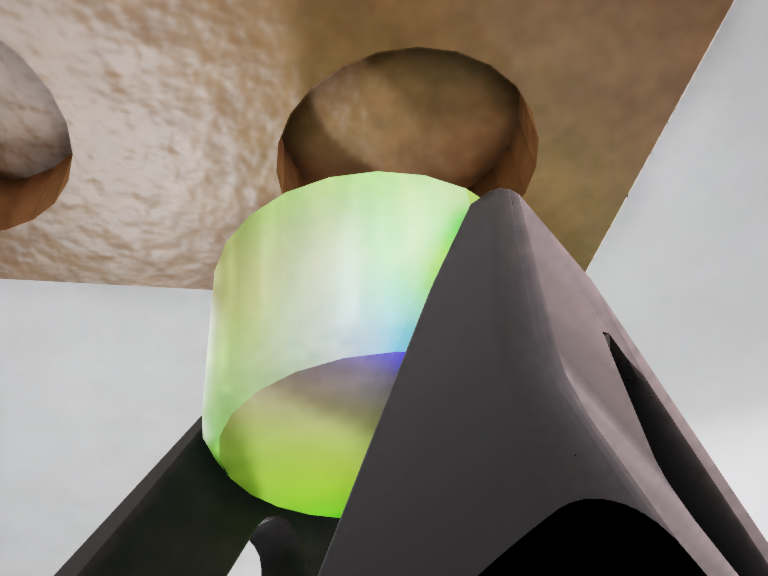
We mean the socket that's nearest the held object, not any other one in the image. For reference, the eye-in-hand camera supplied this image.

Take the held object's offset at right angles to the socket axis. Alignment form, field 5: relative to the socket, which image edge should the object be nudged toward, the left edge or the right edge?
Right edge

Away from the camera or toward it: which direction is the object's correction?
Away from the camera.

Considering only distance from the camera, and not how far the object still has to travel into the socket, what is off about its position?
It is too close to the camera
